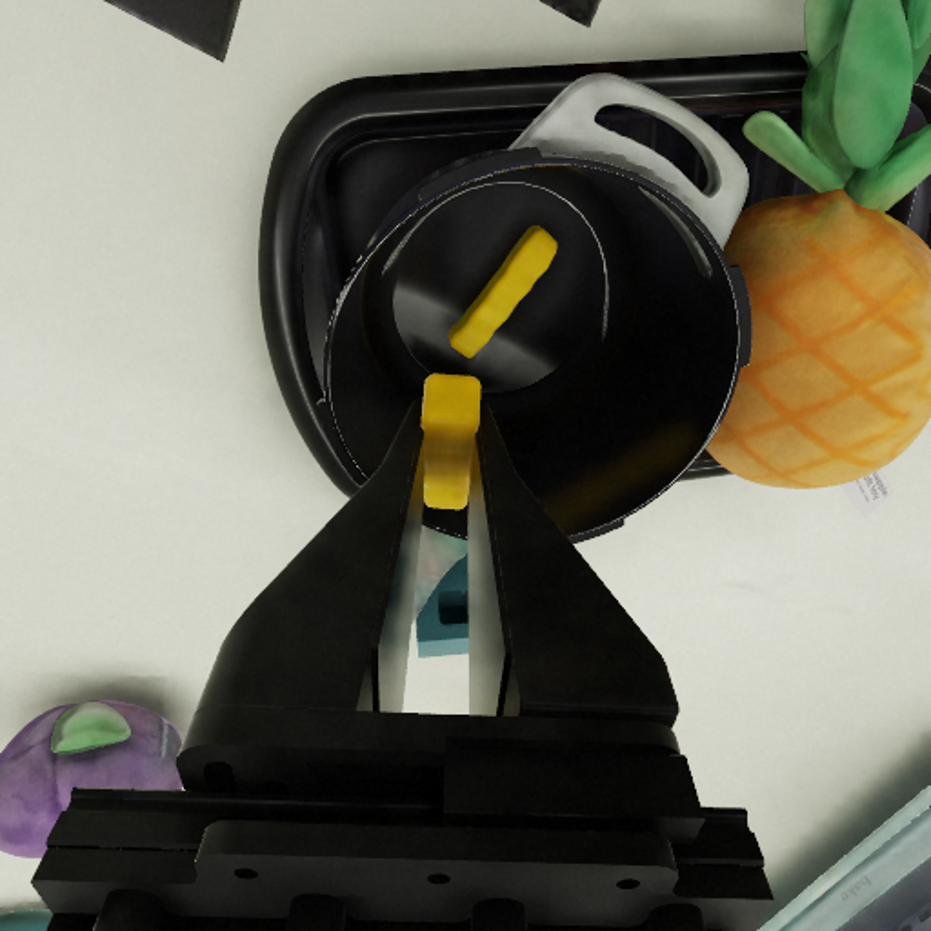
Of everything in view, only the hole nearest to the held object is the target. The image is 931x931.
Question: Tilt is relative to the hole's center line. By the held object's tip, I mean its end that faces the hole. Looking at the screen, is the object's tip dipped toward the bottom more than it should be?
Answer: No
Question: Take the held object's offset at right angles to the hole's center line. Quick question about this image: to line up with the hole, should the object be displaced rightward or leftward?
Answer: It should be displaced rightward.
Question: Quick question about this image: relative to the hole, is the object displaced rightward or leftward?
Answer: It's displaced leftward.
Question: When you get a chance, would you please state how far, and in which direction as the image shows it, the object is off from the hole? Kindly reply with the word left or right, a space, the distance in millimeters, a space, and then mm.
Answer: left 6.7 mm
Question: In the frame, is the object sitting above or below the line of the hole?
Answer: Above
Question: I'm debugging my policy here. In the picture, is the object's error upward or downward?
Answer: Upward
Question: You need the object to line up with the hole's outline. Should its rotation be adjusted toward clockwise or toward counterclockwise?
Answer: It should be adjusted toward counterclockwise.
